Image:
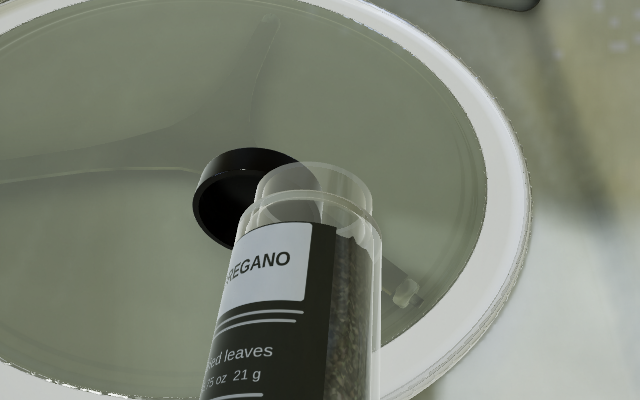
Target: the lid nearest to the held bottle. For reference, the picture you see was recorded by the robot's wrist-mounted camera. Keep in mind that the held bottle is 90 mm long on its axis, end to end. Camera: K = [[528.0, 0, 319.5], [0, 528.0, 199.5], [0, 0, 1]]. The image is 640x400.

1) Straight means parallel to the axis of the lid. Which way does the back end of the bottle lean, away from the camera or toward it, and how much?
Away from the camera, 5 degrees.
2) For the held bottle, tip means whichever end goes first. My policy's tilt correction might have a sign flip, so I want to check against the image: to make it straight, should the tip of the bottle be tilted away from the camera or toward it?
The tip should be tilted away from the camera.
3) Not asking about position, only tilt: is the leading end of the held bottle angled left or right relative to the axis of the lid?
left
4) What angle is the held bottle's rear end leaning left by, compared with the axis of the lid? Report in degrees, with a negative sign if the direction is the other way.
-2
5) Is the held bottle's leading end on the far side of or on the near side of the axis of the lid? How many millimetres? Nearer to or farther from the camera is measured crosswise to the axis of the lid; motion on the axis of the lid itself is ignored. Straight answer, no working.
near side, 16 mm
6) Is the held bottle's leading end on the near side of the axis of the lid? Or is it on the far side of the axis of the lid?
near side
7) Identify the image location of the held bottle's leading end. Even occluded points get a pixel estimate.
[313, 201]
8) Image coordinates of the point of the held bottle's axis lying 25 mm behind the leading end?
[306, 268]
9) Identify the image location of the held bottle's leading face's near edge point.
[324, 162]
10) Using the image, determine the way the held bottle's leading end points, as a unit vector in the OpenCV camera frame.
[0.08, -0.78, 0.63]
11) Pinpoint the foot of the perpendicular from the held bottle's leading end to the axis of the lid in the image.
[255, 223]
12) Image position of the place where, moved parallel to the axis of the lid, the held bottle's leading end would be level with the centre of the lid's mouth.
[314, 195]
